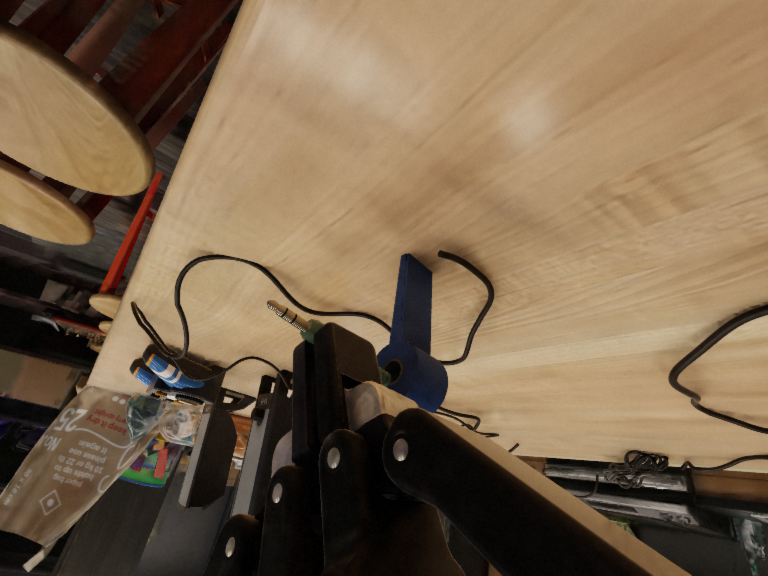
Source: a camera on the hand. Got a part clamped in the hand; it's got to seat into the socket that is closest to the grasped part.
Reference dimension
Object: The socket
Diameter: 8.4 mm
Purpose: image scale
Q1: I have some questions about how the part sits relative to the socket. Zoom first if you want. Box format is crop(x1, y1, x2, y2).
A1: crop(330, 330, 430, 430)
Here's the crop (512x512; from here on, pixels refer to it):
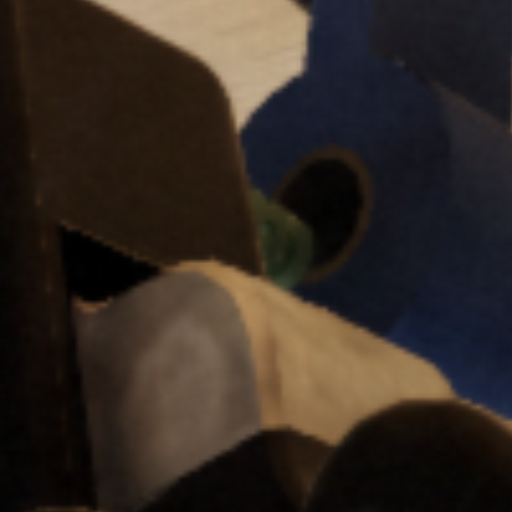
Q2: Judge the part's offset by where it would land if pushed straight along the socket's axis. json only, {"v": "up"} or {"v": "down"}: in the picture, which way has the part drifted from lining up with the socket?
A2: {"v": "down"}
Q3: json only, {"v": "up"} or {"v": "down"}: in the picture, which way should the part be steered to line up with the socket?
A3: {"v": "up"}
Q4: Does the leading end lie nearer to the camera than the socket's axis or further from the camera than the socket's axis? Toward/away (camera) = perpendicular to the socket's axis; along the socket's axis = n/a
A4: nearer
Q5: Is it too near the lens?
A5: Yes
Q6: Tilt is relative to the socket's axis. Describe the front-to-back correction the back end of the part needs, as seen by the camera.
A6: Leaning toward the camera
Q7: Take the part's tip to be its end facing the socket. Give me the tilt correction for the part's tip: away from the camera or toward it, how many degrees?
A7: Away from the camera, 8°
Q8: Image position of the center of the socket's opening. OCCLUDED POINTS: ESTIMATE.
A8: [316, 213]
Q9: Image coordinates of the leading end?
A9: [285, 260]
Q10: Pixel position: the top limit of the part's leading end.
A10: [306, 224]
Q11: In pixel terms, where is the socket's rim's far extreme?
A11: [281, 196]
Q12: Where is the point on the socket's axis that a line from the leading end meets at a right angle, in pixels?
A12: [295, 202]
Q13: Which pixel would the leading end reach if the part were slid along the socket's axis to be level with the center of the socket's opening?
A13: [307, 271]
